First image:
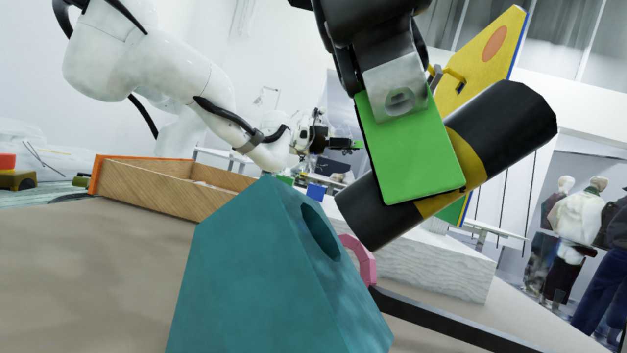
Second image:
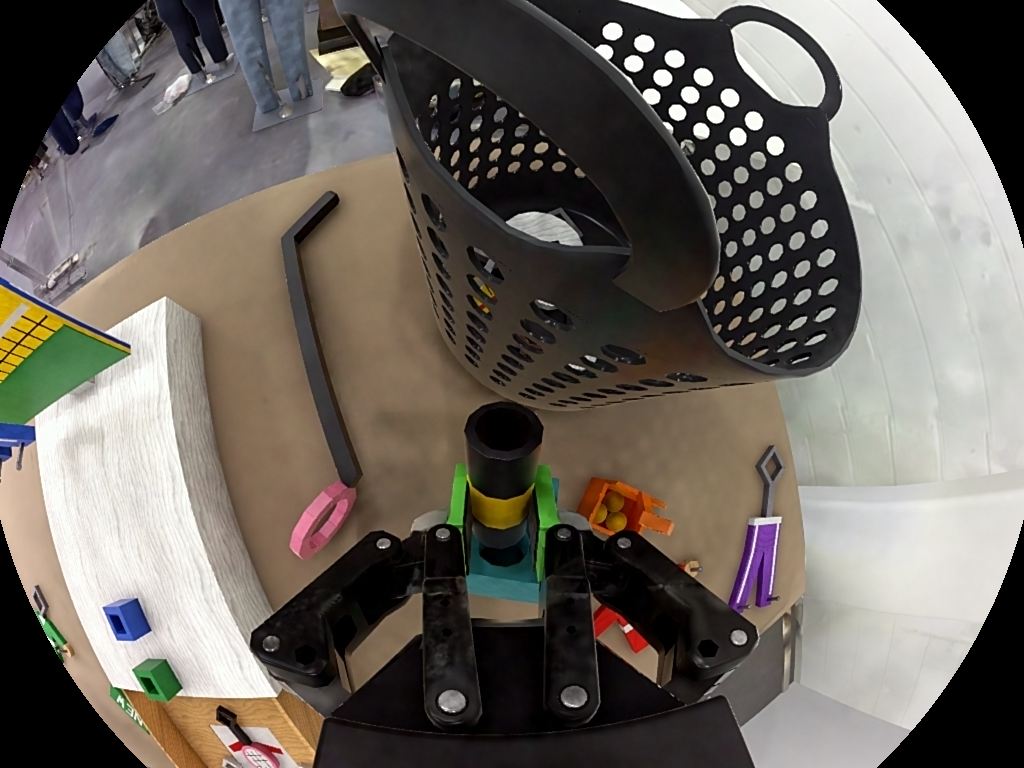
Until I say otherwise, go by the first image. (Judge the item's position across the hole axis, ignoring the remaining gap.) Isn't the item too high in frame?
No

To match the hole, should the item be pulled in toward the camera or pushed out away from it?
Pulled in

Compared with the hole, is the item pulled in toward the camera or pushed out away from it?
Pushed out

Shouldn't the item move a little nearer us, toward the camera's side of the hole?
Yes
